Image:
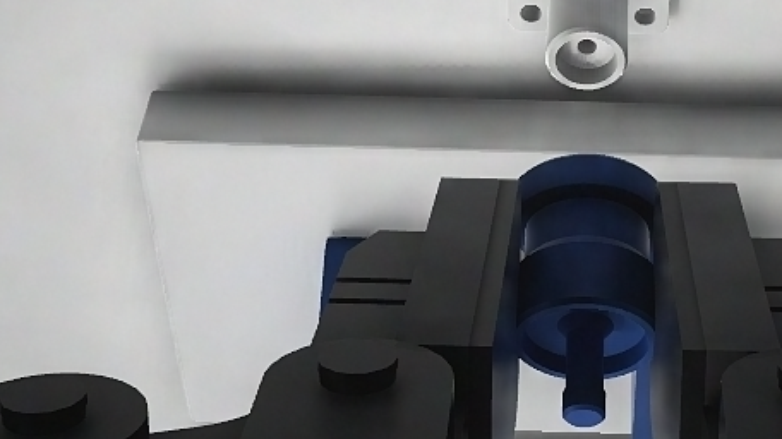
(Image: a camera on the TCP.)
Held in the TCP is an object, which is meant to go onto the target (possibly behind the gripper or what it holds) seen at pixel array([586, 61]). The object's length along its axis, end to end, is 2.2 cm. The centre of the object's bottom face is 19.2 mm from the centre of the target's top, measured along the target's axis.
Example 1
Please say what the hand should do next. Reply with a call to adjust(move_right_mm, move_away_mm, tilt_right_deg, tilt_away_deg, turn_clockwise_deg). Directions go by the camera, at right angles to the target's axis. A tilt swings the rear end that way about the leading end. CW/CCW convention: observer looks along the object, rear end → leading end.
adjust(-0.5, 0.0, -1, -9, 0)
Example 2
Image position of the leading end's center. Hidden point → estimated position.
[587, 198]
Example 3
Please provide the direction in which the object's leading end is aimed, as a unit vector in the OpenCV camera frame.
[0.02, -0.75, 0.66]
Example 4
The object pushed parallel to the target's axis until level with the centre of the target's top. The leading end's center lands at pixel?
[591, 61]
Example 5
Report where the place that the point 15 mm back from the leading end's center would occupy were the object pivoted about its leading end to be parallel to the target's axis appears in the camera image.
[584, 325]
